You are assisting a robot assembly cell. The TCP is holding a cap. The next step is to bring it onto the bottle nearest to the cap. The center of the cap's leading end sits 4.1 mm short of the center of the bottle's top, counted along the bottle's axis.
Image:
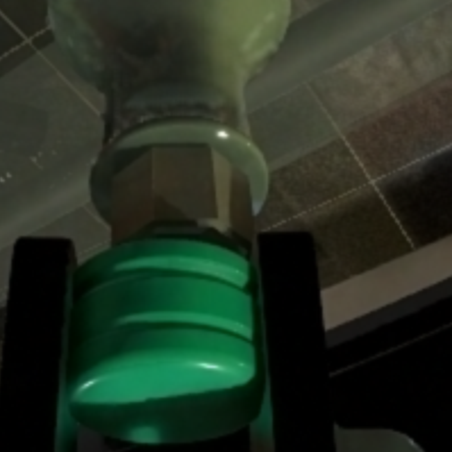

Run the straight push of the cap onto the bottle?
Not yet. Tilt the cap's rear end 5 degrees nearer to the camera, pivoting on its leading end. Shift the cap 2.5 mm to the right. Then push it straight on.
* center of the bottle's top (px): [183, 267]
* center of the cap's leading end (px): [165, 293]
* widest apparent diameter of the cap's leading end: 196 px
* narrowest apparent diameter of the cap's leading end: 104 px
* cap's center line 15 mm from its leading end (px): [167, 397]
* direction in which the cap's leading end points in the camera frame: [0.01, -0.75, 0.66]
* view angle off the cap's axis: 58 degrees
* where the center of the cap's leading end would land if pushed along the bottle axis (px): [164, 269]
